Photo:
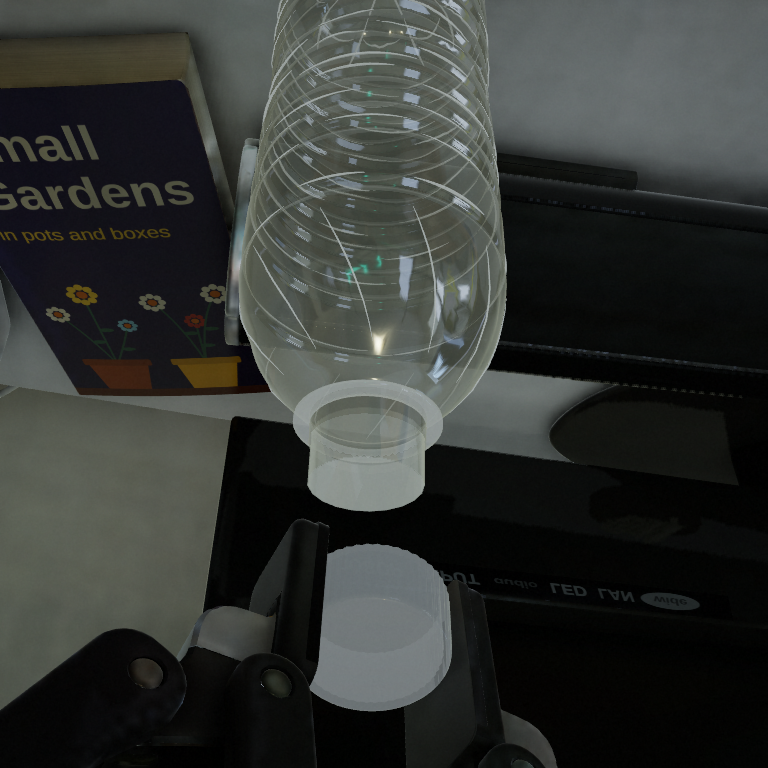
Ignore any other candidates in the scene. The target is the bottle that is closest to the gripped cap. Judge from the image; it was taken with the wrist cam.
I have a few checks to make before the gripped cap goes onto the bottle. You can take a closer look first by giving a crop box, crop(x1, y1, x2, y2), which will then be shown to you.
crop(200, 390, 510, 700)
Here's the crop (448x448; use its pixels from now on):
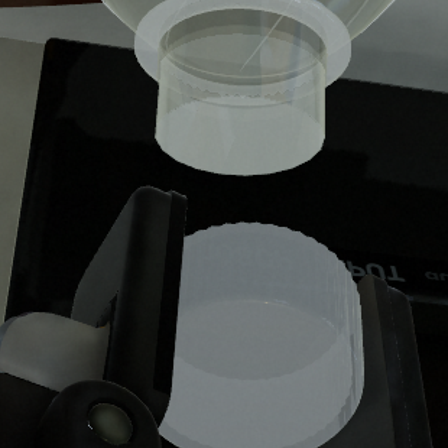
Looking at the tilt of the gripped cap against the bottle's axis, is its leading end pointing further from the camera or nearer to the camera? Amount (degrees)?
further, 26.6°
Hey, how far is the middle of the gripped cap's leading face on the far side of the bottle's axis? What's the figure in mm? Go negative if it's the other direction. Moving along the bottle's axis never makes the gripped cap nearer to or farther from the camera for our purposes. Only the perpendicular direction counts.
0.6
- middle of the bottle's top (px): x=239, y=138
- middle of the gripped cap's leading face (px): x=248, y=308
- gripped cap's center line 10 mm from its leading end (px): x=247, y=365
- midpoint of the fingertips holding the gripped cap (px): x=240, y=284
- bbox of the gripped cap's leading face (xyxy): [137, 221, 360, 389]
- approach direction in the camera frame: [0.02, -0.82, 0.57]
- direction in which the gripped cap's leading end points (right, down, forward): [0.01, -0.48, 0.88]
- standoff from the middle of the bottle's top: 24.7 mm
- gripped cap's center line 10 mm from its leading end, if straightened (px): x=246, y=385
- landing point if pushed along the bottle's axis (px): x=253, y=140
